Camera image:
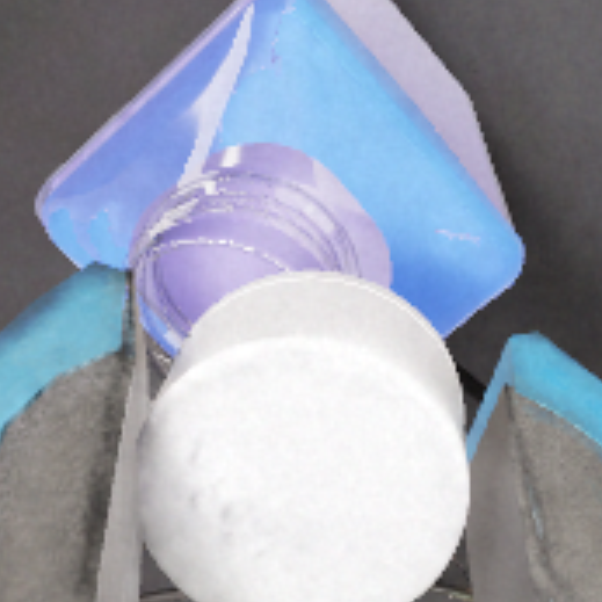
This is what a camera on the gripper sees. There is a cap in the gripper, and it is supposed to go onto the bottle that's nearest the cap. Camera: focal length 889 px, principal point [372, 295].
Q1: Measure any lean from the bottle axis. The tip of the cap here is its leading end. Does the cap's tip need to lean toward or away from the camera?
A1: It needs to lean toward the camera.
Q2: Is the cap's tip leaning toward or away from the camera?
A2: It's leaning away from the camera.
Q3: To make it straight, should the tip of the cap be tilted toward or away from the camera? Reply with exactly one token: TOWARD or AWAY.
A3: TOWARD
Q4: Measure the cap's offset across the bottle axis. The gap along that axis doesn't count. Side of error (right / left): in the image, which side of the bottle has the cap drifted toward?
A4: Right
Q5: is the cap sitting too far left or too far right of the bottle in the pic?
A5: too far right
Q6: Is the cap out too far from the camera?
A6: Yes
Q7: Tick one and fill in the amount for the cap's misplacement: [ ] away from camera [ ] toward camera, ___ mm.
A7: Away from camera, 1.4 mm
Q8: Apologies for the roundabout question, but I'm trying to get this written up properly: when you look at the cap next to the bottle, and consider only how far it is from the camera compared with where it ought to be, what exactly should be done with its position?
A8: Move it closer to the camera
